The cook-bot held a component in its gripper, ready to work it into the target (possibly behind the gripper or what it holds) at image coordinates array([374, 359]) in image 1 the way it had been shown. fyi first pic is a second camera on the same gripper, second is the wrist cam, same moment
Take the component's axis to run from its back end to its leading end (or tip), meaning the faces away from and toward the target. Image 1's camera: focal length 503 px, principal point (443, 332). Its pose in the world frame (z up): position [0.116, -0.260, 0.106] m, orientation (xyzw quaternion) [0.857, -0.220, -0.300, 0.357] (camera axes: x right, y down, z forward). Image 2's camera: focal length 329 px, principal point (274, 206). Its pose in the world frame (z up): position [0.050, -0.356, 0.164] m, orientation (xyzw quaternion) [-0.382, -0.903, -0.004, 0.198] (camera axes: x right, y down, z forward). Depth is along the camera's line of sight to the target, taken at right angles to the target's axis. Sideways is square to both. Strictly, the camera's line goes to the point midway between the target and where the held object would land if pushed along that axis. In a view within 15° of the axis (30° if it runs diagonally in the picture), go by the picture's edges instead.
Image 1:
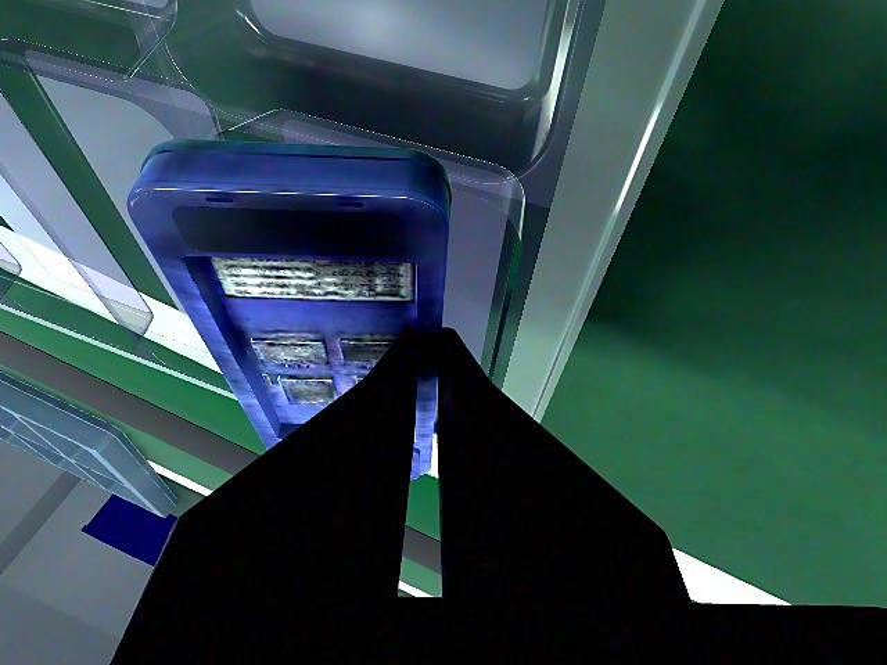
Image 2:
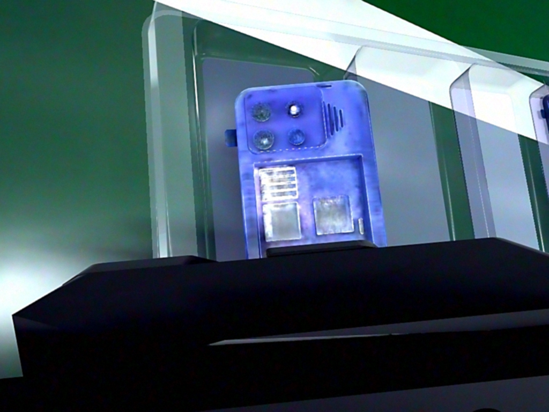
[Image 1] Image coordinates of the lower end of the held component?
(348, 347)
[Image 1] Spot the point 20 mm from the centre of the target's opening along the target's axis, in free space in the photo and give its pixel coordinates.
(348, 407)
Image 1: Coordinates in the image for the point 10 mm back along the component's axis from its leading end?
(344, 378)
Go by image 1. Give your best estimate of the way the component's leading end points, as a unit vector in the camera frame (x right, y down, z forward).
[0.00, -0.81, 0.59]
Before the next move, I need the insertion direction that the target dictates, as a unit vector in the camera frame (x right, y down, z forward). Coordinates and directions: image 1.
[0.36, -0.74, 0.57]
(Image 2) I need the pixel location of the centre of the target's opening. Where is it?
(288, 178)
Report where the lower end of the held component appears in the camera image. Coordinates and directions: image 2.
(306, 242)
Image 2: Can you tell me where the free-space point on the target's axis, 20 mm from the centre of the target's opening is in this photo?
(306, 168)
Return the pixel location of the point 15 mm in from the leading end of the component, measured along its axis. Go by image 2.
(310, 242)
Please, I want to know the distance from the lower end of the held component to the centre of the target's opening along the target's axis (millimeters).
16.8 mm
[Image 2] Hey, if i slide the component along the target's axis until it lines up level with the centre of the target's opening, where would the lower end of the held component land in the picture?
(290, 244)
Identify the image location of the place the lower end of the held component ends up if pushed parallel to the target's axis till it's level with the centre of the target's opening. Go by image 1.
(374, 304)
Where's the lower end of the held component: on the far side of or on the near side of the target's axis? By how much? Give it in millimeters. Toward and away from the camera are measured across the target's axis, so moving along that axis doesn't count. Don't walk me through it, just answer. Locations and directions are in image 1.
Near side, 30.1 mm
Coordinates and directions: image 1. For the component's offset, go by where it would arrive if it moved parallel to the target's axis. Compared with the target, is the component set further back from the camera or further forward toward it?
Further forward
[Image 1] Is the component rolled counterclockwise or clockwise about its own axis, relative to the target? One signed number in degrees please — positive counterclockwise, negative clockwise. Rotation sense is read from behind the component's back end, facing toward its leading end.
-1
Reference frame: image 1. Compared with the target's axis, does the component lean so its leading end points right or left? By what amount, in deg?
Left, 20°
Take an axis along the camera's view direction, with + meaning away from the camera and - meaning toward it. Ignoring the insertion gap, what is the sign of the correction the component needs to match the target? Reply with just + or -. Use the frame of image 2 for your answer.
+
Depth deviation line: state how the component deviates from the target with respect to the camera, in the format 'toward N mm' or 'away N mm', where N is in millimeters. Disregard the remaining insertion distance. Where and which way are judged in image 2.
toward 9.6 mm
